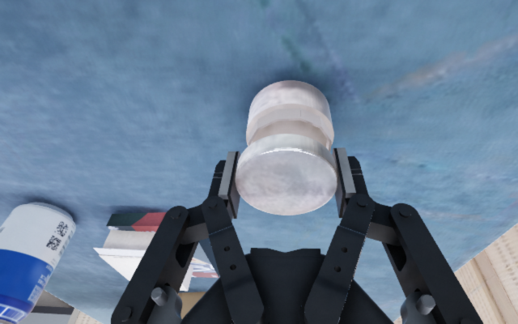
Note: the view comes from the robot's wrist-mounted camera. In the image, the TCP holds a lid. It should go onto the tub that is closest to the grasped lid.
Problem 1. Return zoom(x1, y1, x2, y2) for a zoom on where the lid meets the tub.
zoom(220, 70, 380, 230)
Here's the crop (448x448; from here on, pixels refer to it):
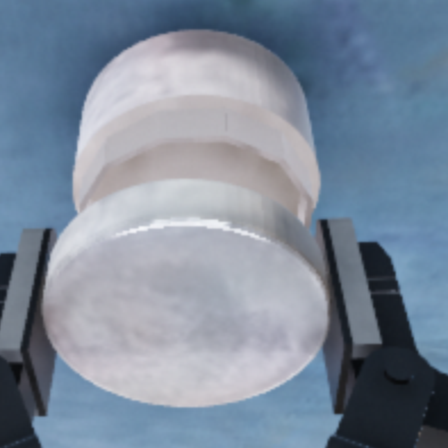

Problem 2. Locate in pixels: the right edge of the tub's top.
[314, 223]

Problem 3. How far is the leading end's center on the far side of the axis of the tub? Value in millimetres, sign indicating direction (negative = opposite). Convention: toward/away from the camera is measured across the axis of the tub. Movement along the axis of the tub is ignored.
3

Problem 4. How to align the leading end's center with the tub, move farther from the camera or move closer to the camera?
Closer

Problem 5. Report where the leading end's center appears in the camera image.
[184, 281]

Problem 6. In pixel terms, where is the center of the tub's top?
[194, 225]

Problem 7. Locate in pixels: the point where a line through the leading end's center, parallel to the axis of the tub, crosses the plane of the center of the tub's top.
[184, 235]

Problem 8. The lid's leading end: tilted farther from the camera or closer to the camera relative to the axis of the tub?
Farther

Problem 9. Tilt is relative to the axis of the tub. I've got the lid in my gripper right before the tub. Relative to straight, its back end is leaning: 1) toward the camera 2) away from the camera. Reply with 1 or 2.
1

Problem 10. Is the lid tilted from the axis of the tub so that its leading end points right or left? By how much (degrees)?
0 degrees

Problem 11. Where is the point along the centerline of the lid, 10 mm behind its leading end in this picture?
[184, 316]

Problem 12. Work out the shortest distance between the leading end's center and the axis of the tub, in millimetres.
4
